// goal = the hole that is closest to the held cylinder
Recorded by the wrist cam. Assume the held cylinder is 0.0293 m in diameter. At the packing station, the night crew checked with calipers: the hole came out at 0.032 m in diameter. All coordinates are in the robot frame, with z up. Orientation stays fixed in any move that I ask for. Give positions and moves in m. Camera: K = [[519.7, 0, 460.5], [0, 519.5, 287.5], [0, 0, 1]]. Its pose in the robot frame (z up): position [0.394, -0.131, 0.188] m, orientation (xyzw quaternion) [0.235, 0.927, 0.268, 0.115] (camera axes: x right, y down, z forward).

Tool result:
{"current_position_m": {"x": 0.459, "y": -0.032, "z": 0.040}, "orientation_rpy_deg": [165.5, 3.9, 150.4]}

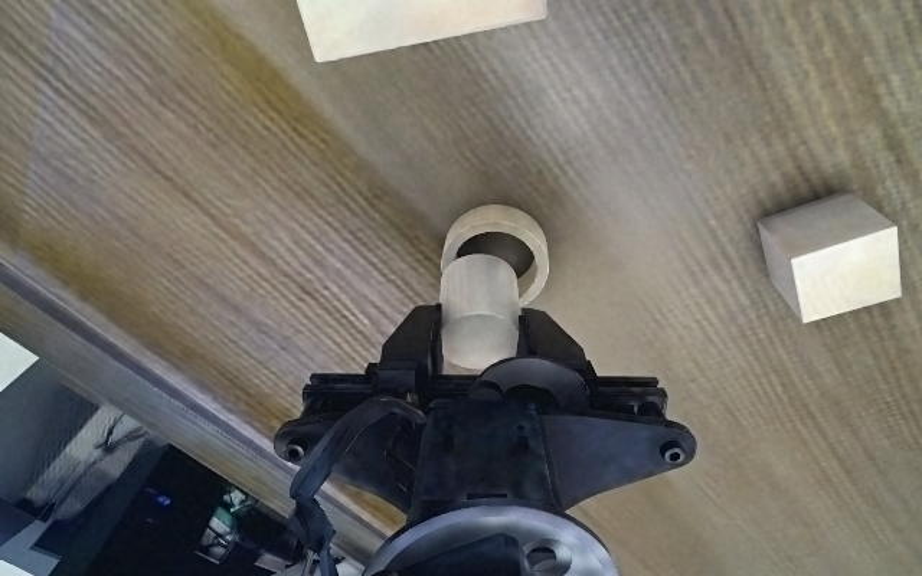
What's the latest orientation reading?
[165.5, 3.9, 150.4]

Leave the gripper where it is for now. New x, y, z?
{"x": 0.459, "y": -0.032, "z": 0.040}
